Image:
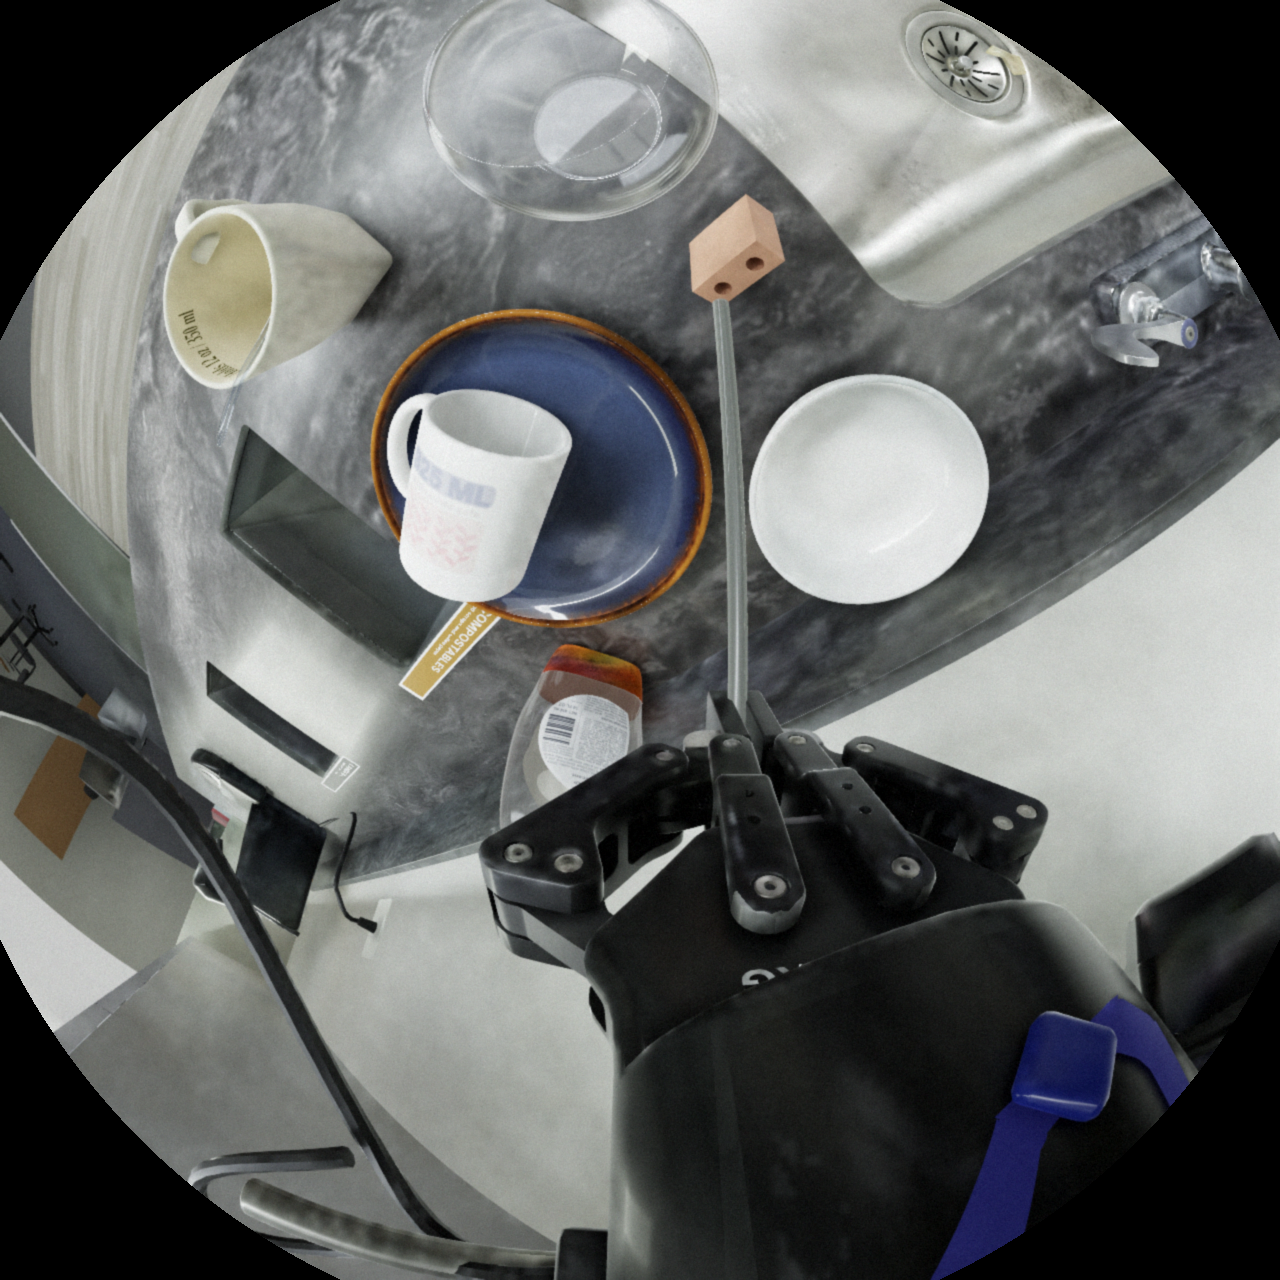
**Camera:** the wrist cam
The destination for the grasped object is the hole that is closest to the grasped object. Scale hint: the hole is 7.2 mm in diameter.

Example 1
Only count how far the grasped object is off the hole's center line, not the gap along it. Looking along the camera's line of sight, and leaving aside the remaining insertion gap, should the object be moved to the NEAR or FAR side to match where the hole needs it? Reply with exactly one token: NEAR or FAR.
NEAR

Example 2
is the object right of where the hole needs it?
no

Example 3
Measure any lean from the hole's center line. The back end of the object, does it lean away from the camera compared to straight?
Yes

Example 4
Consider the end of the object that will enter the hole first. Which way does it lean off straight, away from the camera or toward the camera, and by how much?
Toward the camera, 6°

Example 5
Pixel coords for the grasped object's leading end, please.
(720, 303)

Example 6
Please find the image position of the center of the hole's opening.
(723, 288)

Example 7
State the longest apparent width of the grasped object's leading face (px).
16 px

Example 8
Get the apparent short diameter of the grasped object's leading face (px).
10 px

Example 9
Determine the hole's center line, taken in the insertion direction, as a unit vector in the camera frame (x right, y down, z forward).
[0.03, -0.99, 0.13]

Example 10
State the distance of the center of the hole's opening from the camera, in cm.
21.5 cm

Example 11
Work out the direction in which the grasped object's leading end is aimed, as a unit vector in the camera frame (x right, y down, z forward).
[0.00, -1.00, 0.02]

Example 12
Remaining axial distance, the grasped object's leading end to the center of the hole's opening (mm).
3.2 mm

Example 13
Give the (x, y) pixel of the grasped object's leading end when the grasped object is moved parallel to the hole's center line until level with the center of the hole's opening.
(720, 298)

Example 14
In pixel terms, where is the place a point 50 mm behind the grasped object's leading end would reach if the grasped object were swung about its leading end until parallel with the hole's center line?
(727, 395)

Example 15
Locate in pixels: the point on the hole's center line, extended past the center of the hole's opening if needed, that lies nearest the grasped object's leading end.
(723, 293)
